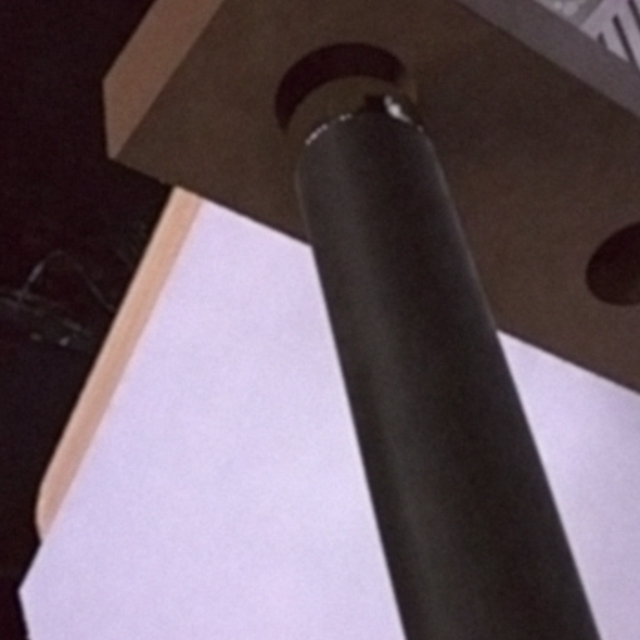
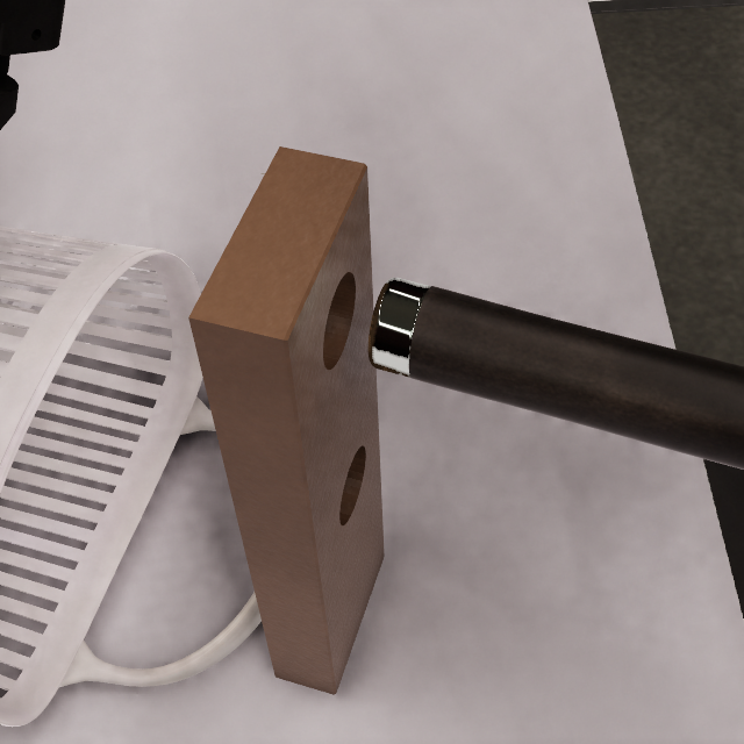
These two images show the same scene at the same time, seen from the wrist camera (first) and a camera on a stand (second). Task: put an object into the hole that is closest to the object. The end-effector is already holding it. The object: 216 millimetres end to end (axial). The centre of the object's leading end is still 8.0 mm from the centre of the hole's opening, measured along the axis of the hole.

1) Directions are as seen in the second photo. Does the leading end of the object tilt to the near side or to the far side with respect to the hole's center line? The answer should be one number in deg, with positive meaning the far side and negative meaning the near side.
-0.5
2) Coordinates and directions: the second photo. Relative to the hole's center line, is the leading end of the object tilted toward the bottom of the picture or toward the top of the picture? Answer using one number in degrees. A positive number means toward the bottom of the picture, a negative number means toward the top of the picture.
-0.6
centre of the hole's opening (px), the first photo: (346, 103)
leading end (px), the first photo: (353, 128)
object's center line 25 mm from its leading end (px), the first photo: (385, 253)
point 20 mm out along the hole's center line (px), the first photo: (369, 195)
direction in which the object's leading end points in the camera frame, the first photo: [-0.19, -0.79, 0.58]
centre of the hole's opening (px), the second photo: (339, 320)
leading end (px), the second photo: (379, 321)
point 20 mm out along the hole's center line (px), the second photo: (435, 342)
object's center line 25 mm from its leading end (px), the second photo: (500, 350)
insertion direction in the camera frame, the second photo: [-0.95, -0.23, 0.21]
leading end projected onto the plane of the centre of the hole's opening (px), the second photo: (341, 312)
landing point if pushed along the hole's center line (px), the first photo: (344, 93)
